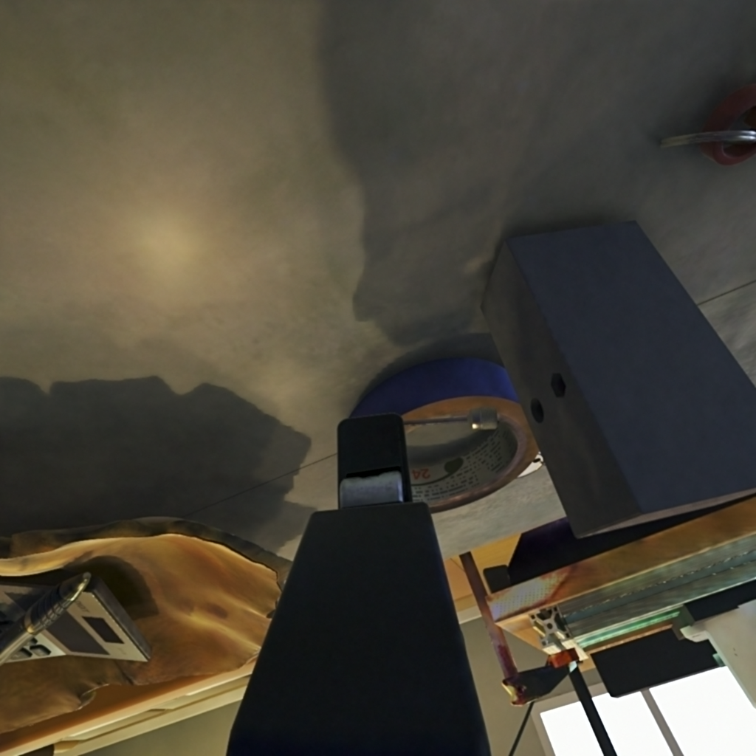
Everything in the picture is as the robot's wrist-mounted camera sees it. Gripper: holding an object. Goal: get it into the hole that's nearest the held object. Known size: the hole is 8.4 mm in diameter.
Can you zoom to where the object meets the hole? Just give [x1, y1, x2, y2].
[390, 330, 580, 520]
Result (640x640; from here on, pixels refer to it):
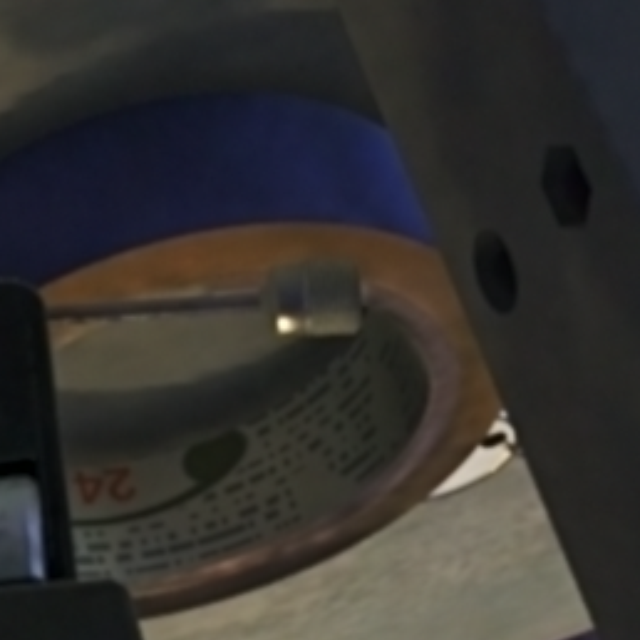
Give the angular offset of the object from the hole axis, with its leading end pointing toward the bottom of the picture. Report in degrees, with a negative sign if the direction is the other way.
7
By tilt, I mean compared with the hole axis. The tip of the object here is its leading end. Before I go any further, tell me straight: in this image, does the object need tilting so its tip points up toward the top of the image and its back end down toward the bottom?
Yes
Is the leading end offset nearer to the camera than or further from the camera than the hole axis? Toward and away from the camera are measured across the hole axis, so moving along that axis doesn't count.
further
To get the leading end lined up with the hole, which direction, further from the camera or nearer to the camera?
nearer
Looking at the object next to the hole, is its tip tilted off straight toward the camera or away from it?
Its tip is tilted off toward the camera.
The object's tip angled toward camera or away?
toward
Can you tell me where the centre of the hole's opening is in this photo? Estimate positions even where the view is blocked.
[494, 271]
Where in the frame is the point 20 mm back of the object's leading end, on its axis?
[152, 308]
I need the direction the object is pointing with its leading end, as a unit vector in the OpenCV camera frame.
[0.99, -0.08, -0.09]
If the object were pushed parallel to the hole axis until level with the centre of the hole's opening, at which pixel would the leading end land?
[469, 272]
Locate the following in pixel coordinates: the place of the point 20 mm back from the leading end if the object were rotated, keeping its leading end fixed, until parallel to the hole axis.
[161, 333]
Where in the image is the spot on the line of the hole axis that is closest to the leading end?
[376, 295]
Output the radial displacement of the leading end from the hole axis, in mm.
5.3
